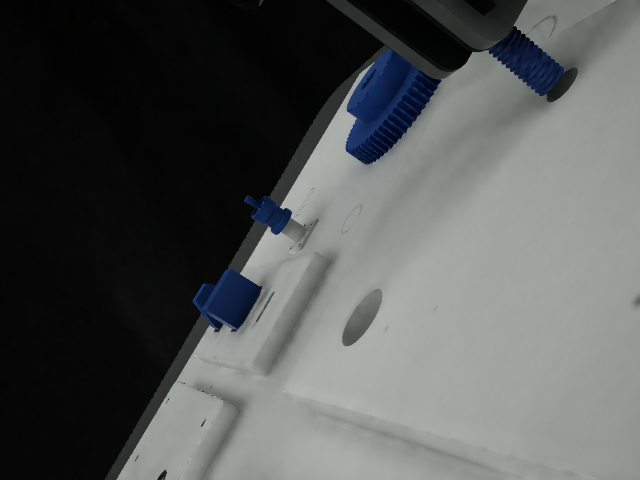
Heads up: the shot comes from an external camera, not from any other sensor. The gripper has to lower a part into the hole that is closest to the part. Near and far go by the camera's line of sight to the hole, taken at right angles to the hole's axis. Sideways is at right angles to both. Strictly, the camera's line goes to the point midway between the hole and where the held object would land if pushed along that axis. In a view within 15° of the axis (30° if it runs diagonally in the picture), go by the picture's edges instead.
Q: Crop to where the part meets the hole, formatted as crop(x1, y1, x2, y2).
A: crop(490, 10, 600, 120)
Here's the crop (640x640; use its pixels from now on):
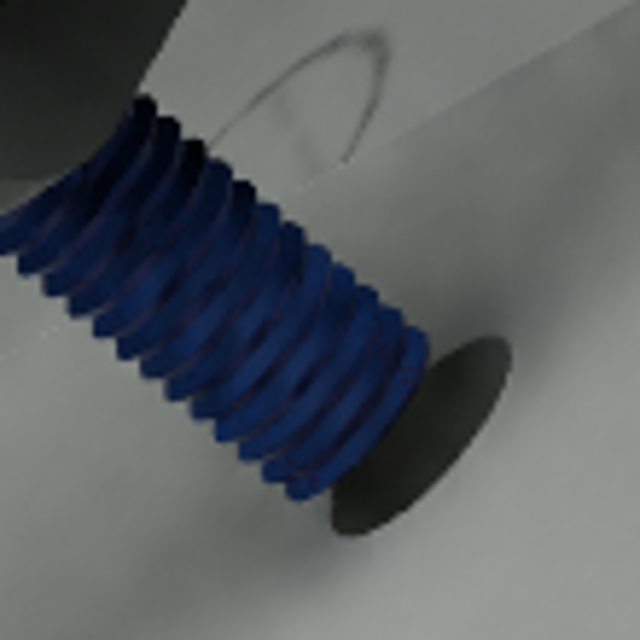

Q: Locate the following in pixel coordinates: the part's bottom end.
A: (358, 419)

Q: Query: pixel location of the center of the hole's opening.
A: (417, 435)

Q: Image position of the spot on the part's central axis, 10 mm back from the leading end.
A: (166, 256)

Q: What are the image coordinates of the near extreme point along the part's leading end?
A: (383, 439)

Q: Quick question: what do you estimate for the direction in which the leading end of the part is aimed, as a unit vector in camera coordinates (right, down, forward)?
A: [0.79, 0.58, 0.21]

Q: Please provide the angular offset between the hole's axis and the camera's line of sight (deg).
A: 69°

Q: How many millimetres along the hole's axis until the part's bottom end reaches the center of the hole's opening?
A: 1.5 mm

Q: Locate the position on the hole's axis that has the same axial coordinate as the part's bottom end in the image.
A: (388, 411)

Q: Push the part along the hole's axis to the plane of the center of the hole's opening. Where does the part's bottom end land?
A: (387, 442)

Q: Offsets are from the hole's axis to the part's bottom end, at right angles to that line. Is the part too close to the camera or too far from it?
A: Too far

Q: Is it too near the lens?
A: No

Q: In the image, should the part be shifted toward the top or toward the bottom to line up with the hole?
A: Toward the top

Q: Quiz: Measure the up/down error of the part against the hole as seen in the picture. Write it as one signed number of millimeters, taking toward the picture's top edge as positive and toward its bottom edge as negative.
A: -0.9 mm

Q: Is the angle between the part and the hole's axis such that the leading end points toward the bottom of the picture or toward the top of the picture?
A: down
